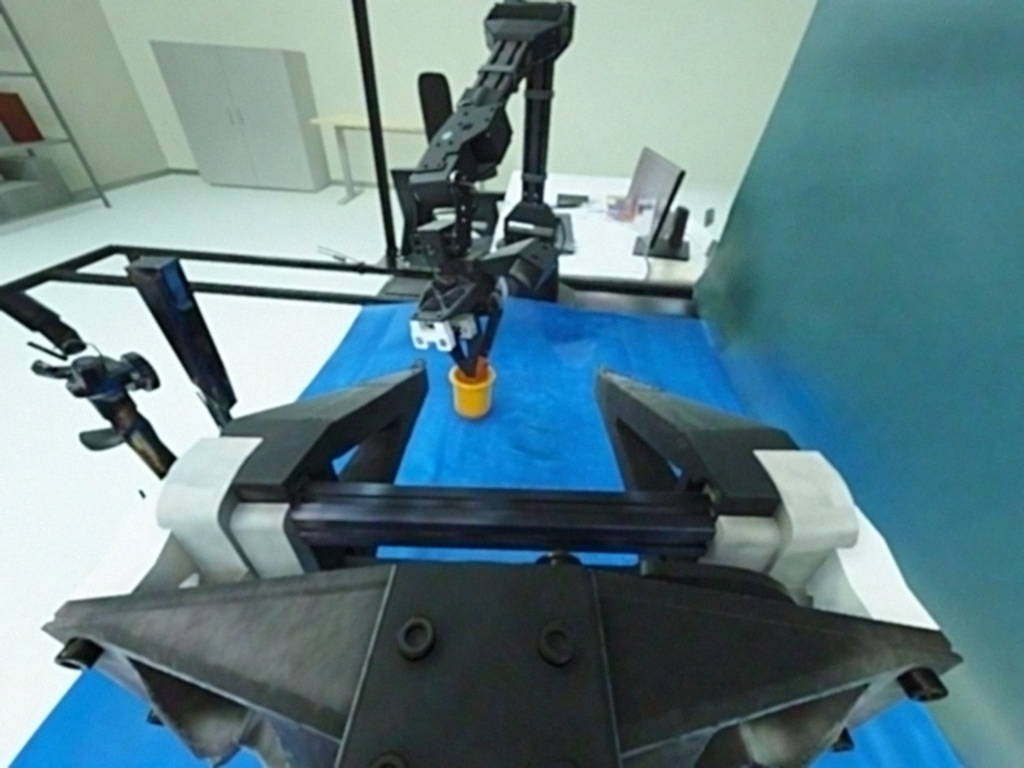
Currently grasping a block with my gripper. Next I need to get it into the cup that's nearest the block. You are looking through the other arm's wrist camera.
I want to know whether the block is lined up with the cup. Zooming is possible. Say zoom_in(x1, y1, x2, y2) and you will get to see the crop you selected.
zoom_in(420, 340, 520, 440)
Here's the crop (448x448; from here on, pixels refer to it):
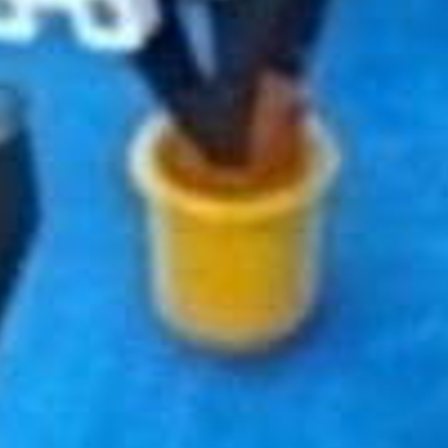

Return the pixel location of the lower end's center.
[245, 162]

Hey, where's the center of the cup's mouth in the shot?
[235, 152]

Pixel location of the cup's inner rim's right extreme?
[319, 151]

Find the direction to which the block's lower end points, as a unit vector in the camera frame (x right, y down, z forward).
[-0.12, 0.79, 0.60]

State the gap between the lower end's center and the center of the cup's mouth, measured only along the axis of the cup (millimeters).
1.2 mm

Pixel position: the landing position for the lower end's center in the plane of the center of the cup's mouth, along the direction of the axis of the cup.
[245, 165]
